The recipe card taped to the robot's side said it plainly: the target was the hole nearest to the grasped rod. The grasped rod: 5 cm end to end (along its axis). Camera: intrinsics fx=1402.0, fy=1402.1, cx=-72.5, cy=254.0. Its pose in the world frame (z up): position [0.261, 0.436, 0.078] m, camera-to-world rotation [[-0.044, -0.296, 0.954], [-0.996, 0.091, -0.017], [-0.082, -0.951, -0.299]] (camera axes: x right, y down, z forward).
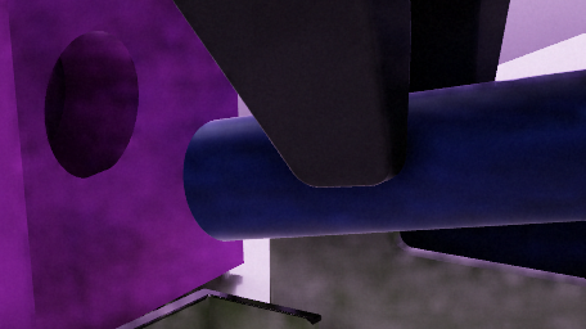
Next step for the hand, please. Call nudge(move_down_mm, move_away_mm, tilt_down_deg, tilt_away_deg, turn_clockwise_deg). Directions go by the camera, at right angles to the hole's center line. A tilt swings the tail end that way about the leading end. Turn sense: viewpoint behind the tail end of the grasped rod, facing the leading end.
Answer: nudge(-7.4, -1.3, 12, 4, 0)
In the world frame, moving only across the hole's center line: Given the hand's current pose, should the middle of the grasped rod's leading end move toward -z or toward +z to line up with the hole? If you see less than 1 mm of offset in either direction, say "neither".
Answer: +z
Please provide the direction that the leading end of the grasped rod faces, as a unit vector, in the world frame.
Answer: [0.74, 0.63, -0.21]
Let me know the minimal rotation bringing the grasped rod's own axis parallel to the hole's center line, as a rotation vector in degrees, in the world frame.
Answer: [8, -9, 0]
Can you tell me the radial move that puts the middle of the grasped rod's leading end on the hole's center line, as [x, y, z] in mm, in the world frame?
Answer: [0.6, -0.7, 7.4]
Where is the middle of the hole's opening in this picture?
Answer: x=93, y=105
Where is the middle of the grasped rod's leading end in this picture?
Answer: x=217, y=181
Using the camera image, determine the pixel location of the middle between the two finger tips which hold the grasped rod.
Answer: x=391, y=162
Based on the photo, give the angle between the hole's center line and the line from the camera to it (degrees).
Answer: 50 degrees
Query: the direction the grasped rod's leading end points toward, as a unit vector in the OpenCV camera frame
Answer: [-0.65, 0.04, 0.76]
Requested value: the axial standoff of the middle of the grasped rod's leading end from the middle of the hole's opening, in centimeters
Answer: 2.01 cm
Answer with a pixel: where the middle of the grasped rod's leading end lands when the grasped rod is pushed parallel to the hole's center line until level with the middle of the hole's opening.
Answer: x=91, y=161
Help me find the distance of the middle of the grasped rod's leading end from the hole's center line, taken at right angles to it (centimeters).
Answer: 0.75 cm
